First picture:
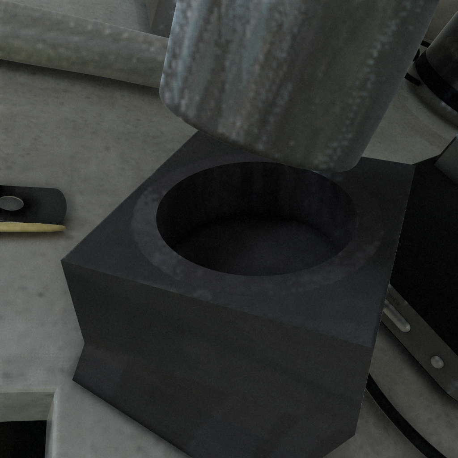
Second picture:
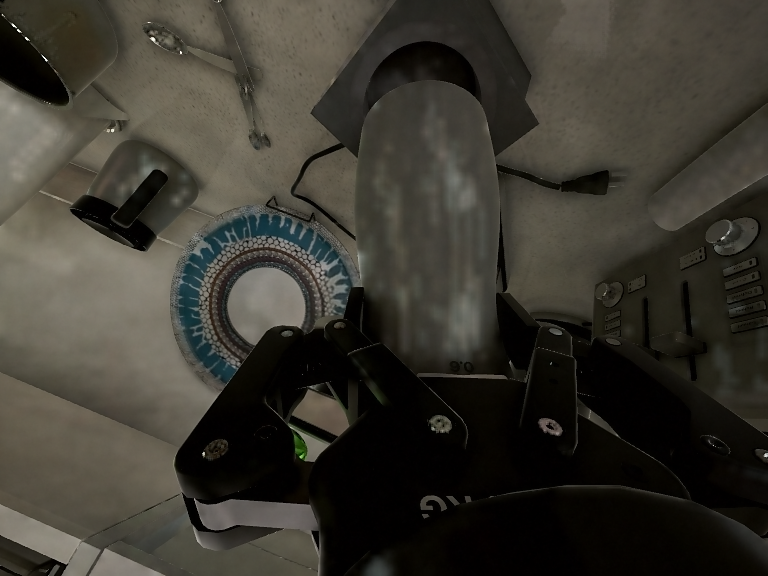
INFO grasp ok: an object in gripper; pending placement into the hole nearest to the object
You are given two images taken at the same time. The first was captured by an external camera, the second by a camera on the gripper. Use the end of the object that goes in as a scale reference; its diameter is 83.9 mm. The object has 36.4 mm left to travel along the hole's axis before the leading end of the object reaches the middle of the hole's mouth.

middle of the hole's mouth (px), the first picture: (256, 209)
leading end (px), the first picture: (257, 130)
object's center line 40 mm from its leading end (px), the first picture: (295, 25)
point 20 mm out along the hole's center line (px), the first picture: (256, 168)
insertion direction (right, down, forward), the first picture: [0.02, 0.81, 0.59]
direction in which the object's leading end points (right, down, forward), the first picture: [-0.32, 0.86, 0.40]
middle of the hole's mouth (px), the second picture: (421, 114)
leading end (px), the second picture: (422, 135)
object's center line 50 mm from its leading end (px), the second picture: (424, 200)
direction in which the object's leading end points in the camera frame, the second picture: [0.02, -0.94, 0.33]
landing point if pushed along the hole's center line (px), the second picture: (421, 115)
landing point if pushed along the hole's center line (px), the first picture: (256, 208)

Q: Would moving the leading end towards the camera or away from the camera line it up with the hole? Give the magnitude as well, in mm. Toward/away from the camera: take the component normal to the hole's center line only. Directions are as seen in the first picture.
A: towards, 0.7 mm

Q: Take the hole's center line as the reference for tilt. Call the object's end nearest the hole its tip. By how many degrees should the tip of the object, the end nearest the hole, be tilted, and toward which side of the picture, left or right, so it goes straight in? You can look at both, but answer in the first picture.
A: 19.5° to the right

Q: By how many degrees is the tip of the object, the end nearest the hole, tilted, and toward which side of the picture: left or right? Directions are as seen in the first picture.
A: 19.5° to the left

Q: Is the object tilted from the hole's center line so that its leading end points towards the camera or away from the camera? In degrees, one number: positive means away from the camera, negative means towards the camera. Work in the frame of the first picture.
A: -12.5

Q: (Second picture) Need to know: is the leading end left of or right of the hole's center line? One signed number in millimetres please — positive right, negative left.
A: 0.6

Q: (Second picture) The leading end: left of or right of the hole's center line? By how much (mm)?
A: right, 0.6 mm
